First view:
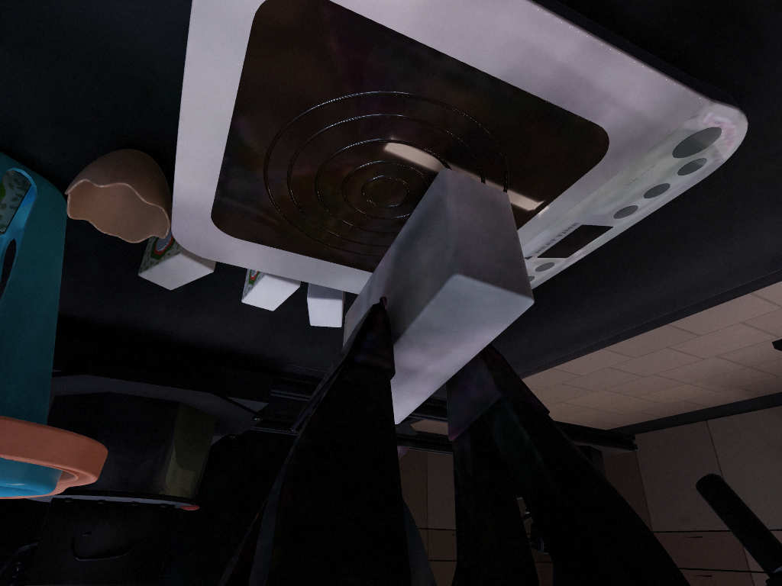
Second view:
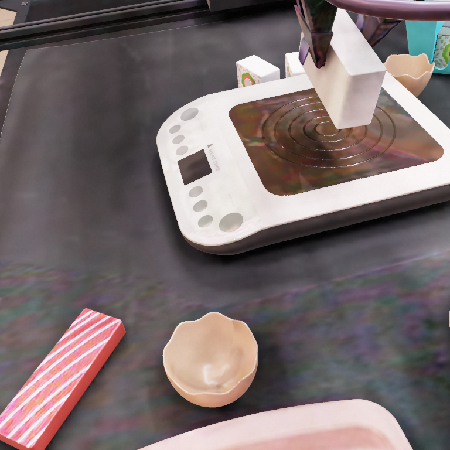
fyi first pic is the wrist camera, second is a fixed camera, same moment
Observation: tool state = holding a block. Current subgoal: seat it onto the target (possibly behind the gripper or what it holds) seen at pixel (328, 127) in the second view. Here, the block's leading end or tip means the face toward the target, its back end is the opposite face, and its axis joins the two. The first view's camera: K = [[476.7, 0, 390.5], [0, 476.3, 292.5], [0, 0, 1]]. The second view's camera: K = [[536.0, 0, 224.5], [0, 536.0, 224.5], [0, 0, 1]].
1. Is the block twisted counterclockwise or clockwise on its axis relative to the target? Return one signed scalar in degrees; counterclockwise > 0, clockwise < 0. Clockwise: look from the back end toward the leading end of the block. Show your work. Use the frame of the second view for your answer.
Across its leading end, its midline runs from [315, 91] to [348, 86]
Matched to the target, that would run from [315, 91] to [348, 86]
So it's rolled about 0°
Final answer: 0

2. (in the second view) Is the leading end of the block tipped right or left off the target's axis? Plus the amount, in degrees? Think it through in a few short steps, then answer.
Leading end at [332, 89]
30 mm back along its center line: [341, 45]
If it were straight, that would be at [333, 40]
The difference has a component of 7.7 px right
At about 1.84 px/mm, that's 7.7 / 1.84 = 4.2 mm
Its back end leans asin(4.2 / 30) = 8° that way, so its leading end points left
Final answer: Left, 8°

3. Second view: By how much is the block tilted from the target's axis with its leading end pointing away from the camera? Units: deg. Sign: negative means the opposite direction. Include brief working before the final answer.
Leading end at [332, 89]
30 mm back along its center line: [341, 45]
If it were straight, that would be at [333, 40]
The difference has a component of 3.5 px toward the camera
At about 0.78 px/mm, that's 3.5 / 0.78 = 4.5 mm
Its back end leans asin(4.5 / 30) = 9° that way, so its leading end points away from the camera
Final answer: +9

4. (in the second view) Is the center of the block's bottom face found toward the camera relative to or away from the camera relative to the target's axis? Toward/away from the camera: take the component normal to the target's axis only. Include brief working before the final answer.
The second view: leading end at [332, 89], target at [328, 127]
The first view: leading end at [415, 263], target at [381, 193]
Let g be the gap along the axis, d the offset away from the second view's camera, and s the offset to the right in the second view
s ≈ 1.2 mm
In the second view it looks 22.2 mm out along the axis: 0.84 g + 0.54 d = 22.2
In the first view it looks 11.3 mm across the axis (right is positive): -0.71 d - 0.7 s = 11.3
Solving: g = 37.4 mm, d = -17.1 mm
Final answer: Toward
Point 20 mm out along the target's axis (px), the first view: [379, 239]
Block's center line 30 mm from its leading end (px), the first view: [419, 345]
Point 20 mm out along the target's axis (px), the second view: [329, 100]
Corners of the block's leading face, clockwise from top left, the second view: [297, 58], [327, 53], [371, 124], [336, 130]
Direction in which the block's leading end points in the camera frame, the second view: [-0.01, 0.61, 0.79]
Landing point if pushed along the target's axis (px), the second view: [330, 141]
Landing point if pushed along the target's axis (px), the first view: [415, 171]
